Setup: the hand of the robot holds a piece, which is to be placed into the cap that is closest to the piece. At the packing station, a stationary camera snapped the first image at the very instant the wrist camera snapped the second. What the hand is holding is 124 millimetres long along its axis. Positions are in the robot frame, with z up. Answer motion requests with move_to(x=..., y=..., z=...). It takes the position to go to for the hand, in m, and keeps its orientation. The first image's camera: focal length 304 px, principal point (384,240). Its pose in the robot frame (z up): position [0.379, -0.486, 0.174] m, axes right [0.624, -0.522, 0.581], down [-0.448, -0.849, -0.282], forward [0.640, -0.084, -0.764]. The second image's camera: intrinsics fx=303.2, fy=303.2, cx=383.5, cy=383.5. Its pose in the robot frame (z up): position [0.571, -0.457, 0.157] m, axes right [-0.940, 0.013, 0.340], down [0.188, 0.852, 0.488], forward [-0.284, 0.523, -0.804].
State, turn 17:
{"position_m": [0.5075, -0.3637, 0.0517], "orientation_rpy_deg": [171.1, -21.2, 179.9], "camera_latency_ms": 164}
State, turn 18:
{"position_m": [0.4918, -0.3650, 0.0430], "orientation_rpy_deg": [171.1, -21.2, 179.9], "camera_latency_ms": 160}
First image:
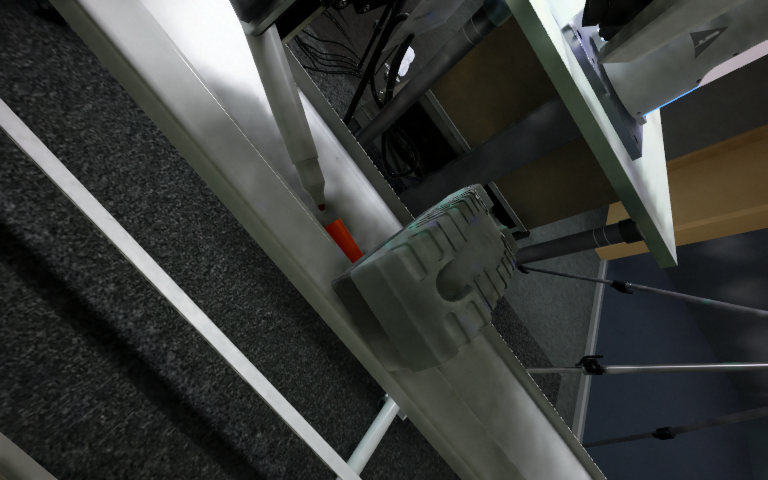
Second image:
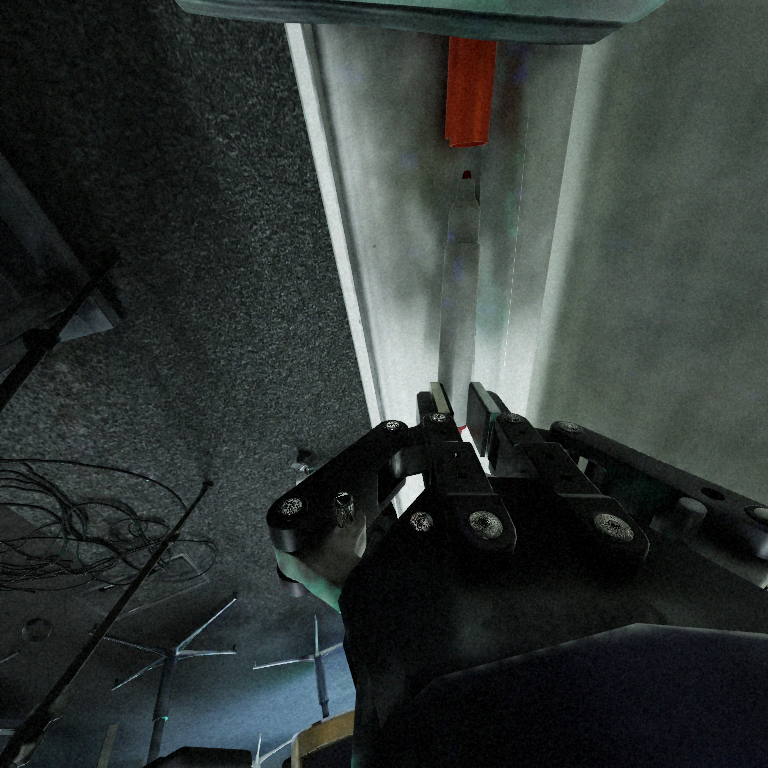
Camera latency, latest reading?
160 ms
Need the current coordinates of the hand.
[0.4918, -0.3650, 0.0430]
